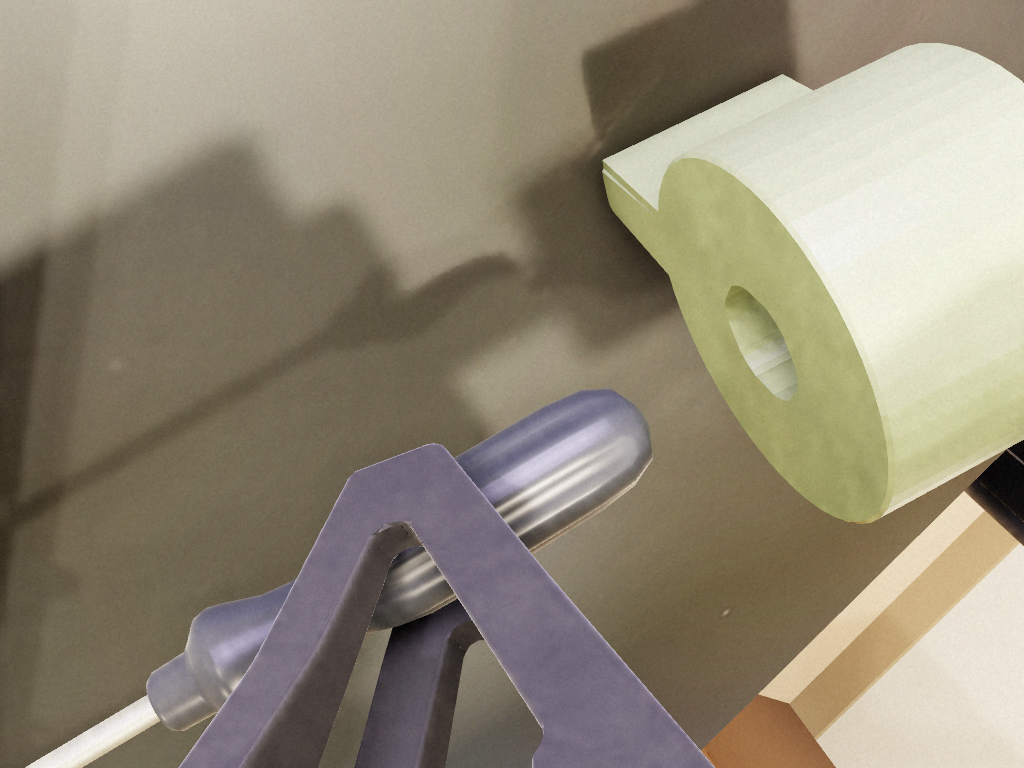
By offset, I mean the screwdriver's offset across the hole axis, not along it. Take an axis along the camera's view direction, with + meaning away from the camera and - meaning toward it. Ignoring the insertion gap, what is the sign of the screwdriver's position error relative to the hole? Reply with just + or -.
+

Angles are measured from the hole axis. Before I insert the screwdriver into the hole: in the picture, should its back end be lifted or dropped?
Lifted

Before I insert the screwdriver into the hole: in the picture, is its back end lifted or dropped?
Dropped

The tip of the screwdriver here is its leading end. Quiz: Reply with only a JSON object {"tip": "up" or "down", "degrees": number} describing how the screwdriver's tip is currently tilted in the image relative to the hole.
{"tip": "up", "degrees": 4}

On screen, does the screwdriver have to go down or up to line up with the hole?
Up

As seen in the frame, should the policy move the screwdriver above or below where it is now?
Above

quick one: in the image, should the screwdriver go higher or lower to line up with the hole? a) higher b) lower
a

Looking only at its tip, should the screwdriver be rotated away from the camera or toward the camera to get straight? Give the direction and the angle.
Away from the camera, 3°

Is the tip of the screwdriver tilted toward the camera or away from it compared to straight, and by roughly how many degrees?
Toward the camera, 3°

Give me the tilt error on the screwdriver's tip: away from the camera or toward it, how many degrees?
Toward the camera, 3°
